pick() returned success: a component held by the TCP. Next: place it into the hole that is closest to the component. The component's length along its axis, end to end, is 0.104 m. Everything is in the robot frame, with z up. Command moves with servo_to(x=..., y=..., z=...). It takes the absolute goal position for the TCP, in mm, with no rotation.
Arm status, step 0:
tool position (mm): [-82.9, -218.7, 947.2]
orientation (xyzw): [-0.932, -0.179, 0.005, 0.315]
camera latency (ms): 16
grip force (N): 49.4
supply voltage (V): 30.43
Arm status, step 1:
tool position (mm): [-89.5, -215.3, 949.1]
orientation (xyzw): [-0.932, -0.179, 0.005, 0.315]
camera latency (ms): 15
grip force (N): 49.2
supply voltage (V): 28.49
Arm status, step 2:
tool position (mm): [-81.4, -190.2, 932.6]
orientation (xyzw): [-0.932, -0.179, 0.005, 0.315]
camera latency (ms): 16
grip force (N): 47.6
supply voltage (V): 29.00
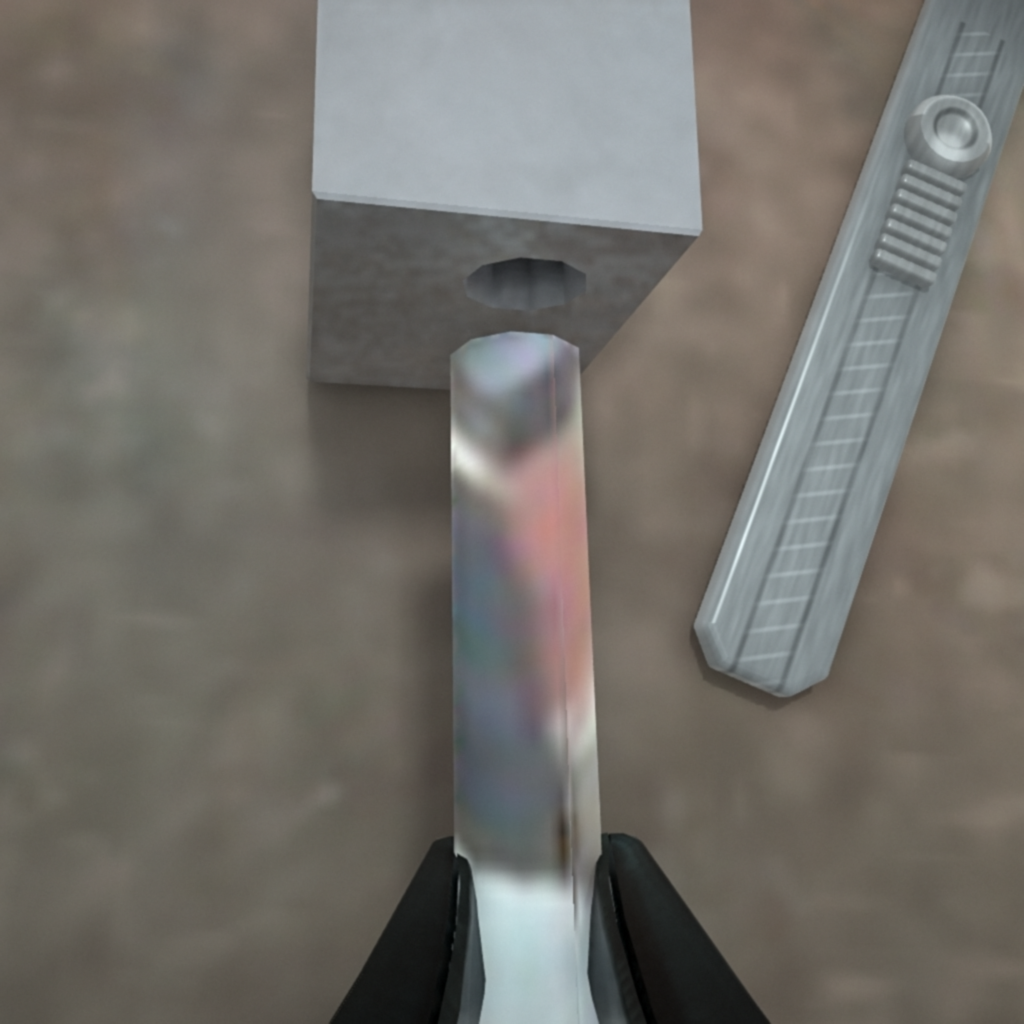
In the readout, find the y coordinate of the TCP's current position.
-190.2

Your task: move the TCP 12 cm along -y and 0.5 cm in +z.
servo_to(x=-81.4, y=-310.2, z=937.6)

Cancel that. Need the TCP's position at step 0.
[-82.9, -218.7, 947.2]
